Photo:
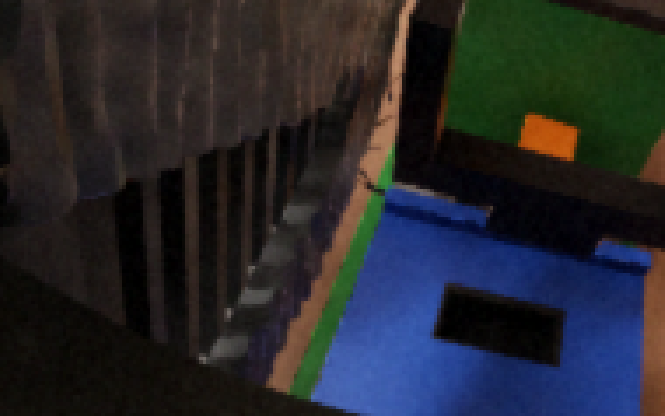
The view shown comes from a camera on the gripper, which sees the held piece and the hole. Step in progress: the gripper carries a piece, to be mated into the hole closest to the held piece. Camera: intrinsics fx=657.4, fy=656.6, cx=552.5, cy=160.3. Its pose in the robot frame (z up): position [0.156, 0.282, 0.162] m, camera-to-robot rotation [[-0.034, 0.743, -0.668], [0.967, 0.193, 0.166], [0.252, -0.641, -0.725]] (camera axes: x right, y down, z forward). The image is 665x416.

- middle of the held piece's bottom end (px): (539, 233)
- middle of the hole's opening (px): (501, 323)
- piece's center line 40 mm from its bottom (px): (605, 71)
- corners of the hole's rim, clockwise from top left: (450, 287), (560, 314), (554, 361), (438, 333)
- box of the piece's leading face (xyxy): [484, 204, 591, 262]
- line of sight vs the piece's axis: 37°
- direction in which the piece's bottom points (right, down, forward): [-0.24, 0.64, 0.72]
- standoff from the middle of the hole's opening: 14.6 mm
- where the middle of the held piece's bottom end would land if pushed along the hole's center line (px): (522, 274)
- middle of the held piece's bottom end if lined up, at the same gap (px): (518, 284)
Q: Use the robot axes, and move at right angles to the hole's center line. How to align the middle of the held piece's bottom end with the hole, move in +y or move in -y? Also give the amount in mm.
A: -y, 3.1 mm
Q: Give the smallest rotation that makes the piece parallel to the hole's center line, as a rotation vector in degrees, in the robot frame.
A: [-1, 0, 0]
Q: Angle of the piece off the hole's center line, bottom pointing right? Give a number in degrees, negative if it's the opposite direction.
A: 1
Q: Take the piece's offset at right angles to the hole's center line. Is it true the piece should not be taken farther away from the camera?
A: Yes
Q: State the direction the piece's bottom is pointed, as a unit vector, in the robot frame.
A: [0.00, 0.01, -1.00]
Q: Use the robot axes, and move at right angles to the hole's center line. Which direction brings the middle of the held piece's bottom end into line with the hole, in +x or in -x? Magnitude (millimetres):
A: +x, 11.4 mm
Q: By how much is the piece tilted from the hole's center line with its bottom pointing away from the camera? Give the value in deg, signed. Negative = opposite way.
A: 0
